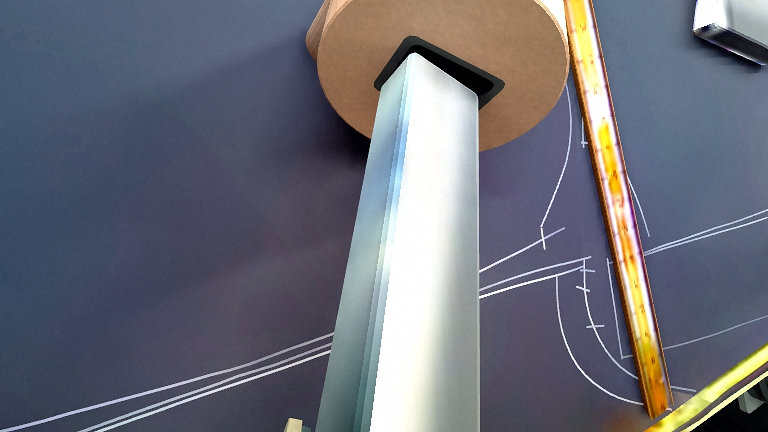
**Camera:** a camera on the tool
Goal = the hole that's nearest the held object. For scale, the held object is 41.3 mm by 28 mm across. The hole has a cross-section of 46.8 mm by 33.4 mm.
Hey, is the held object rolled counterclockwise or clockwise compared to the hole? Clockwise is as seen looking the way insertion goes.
clockwise

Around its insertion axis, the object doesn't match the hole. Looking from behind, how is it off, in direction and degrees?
Clockwise by 6°

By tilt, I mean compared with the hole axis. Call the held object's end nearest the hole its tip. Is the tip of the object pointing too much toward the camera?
No

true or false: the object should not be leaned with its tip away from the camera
true

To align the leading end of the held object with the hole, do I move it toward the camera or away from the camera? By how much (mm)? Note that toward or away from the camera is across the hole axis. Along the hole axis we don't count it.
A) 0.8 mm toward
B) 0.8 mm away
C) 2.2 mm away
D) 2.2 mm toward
C

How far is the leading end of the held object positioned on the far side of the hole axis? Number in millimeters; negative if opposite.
-2.2

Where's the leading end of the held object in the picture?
(429, 90)

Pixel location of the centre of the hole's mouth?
(437, 85)

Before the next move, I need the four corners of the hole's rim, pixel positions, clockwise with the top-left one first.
(414, 41), (497, 83), (457, 121), (381, 87)

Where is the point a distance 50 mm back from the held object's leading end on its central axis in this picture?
(422, 166)

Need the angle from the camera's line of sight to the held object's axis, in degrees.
39 degrees

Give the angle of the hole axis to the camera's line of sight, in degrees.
46 degrees

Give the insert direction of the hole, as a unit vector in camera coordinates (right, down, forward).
[0.11, -0.88, 0.46]

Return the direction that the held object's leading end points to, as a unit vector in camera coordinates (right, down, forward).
[0.12, -0.81, 0.57]

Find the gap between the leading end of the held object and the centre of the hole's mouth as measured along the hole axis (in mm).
5.4 mm

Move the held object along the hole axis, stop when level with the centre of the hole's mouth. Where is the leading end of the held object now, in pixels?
(430, 81)

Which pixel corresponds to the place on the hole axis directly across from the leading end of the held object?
(437, 93)
